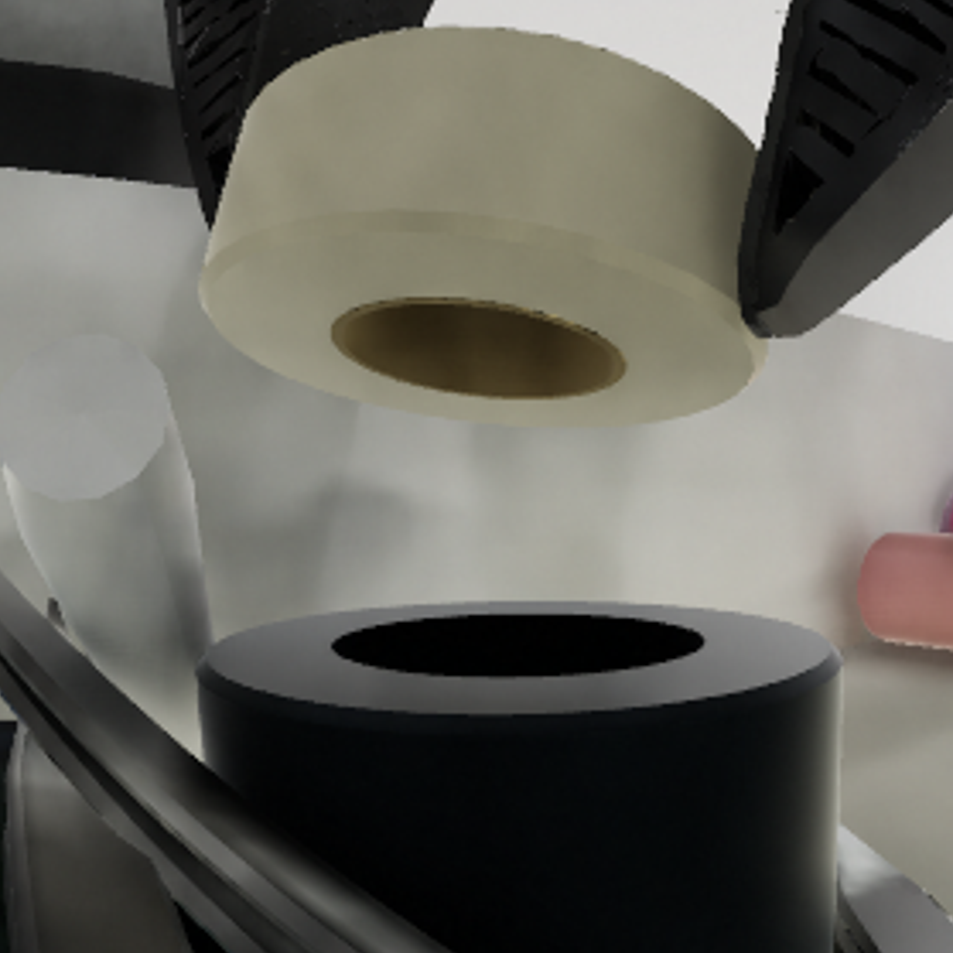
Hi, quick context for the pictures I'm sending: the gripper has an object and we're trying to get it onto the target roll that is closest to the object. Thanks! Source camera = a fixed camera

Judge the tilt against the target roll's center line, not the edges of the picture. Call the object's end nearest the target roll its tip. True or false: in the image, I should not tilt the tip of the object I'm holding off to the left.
True
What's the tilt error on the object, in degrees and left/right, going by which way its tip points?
6° left
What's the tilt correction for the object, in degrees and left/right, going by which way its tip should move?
6° right
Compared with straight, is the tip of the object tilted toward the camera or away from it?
The tip is tilted 10° toward the camera.
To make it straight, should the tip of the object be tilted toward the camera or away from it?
The tip should be tilted 10° away from the camera.
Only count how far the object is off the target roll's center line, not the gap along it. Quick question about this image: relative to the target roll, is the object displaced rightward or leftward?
It's displaced leftward.
